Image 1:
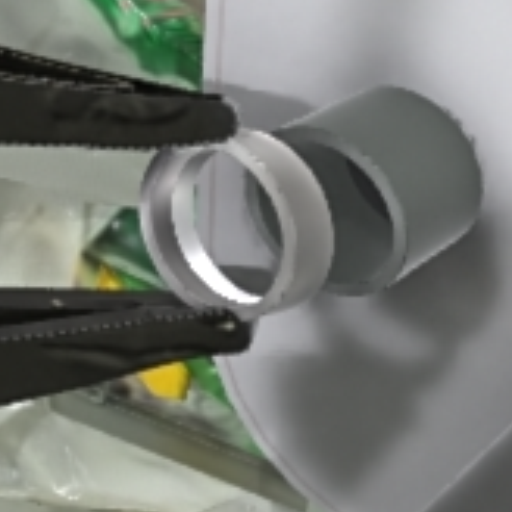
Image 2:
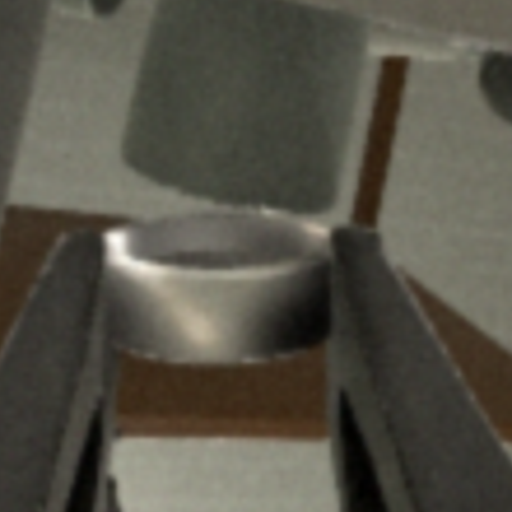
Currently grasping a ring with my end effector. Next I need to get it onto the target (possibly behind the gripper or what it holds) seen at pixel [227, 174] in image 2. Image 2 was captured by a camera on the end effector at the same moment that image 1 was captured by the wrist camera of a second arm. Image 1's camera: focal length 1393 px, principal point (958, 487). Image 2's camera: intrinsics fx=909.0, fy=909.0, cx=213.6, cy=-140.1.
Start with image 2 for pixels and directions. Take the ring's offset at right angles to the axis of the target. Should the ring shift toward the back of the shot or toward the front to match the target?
Toward the back

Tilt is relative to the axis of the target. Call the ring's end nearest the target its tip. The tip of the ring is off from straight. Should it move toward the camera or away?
toward

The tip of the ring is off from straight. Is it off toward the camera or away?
away
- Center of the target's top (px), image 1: (324, 214)
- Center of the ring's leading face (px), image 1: (257, 222)
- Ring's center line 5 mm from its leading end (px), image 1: (230, 226)
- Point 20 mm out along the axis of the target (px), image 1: (234, 266)
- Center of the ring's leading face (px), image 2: (217, 239)
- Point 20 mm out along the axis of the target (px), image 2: (190, 348)
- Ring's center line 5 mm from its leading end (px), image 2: (218, 288)
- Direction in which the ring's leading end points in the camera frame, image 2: [-0.01, -0.99, 0.15]
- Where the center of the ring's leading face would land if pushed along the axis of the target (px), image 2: (227, 191)
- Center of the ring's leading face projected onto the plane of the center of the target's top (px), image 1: (279, 210)

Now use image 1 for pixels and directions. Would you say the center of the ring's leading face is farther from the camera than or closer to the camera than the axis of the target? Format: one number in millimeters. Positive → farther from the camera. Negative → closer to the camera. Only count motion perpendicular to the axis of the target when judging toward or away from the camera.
7
